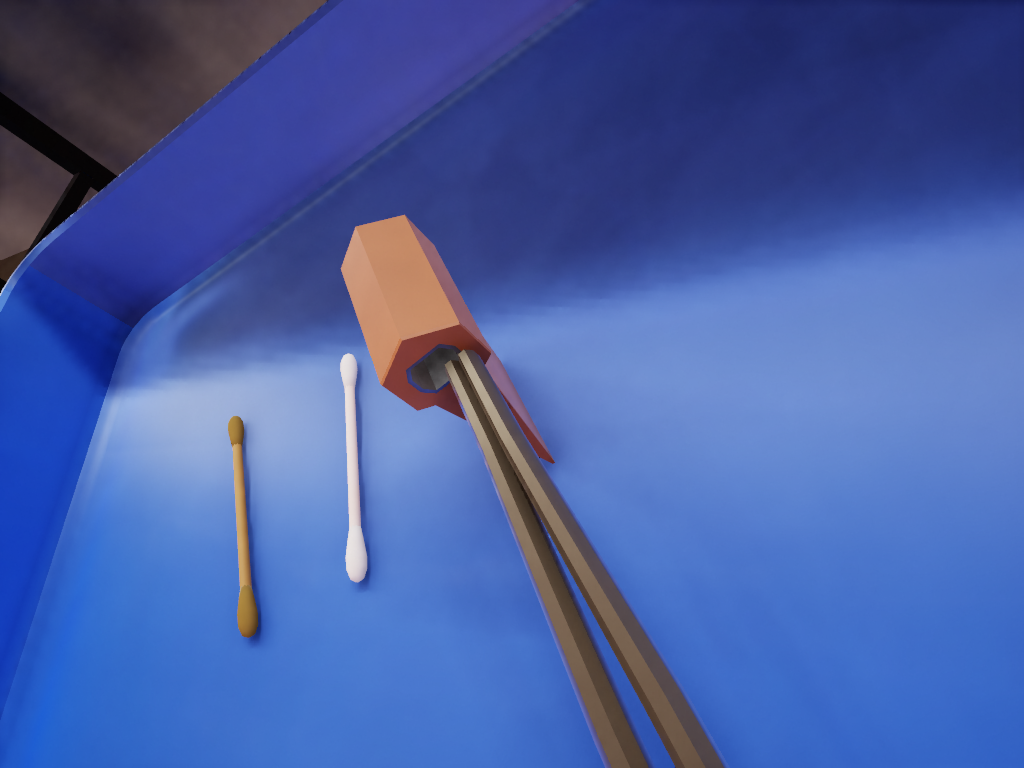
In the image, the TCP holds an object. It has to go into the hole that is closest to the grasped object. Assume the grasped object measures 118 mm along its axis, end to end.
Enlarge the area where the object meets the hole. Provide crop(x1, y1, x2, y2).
crop(370, 250, 650, 530)
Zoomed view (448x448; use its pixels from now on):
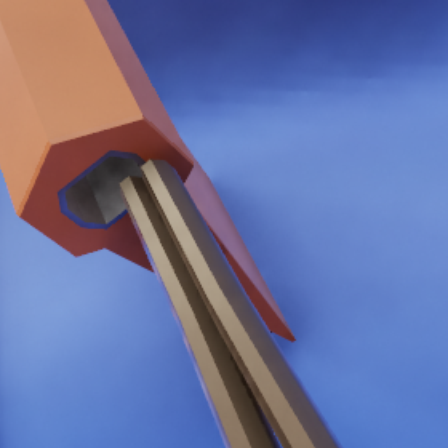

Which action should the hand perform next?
Tilt the object's back end 2 degrees to the near side, pivoting on its leading end. Shift the object 4.1 mm left. Then slide it straight in.
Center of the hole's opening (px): (108, 191)
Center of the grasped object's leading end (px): (148, 182)
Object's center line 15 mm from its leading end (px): (201, 288)
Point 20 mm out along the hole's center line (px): (171, 334)
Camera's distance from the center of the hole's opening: 11.1 cm
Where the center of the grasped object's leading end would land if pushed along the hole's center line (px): (145, 176)
